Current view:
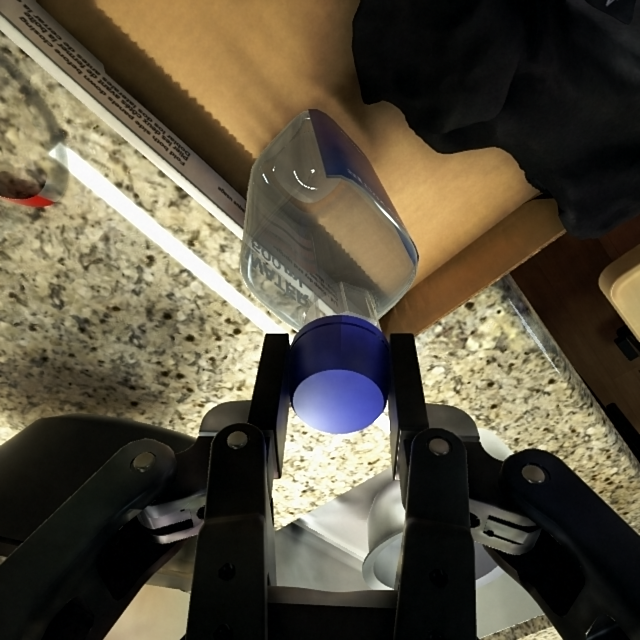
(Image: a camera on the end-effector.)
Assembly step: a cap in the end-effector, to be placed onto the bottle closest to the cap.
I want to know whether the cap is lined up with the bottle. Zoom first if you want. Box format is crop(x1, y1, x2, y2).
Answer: crop(250, 280, 420, 450)
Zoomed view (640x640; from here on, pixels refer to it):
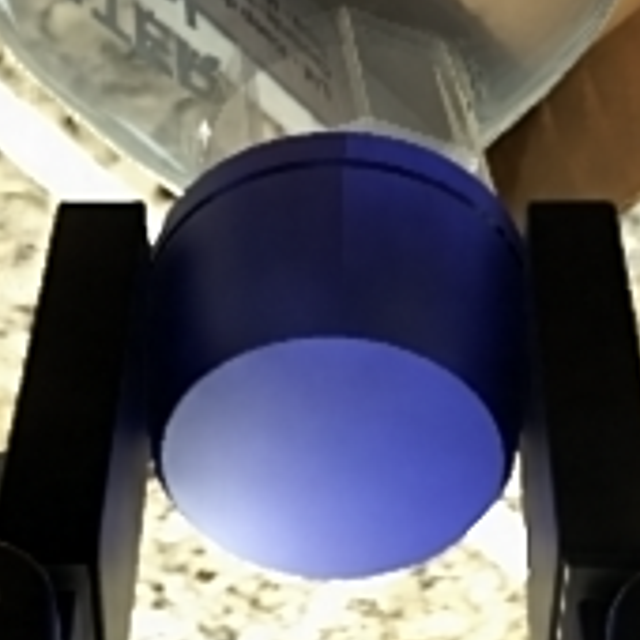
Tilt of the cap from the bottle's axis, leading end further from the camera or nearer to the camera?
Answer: Further
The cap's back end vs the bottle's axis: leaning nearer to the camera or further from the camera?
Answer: Nearer
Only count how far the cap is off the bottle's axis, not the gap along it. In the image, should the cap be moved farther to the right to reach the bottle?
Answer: Yes
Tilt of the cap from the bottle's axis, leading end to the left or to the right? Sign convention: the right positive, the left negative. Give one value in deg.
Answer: 8
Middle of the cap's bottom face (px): [337, 279]
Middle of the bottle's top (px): [357, 242]
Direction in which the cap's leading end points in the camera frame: [0.06, -0.58, 0.81]
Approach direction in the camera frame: [-0.08, -0.59, 0.80]
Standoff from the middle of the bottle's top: 4 mm
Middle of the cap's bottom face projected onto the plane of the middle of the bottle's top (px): [331, 247]
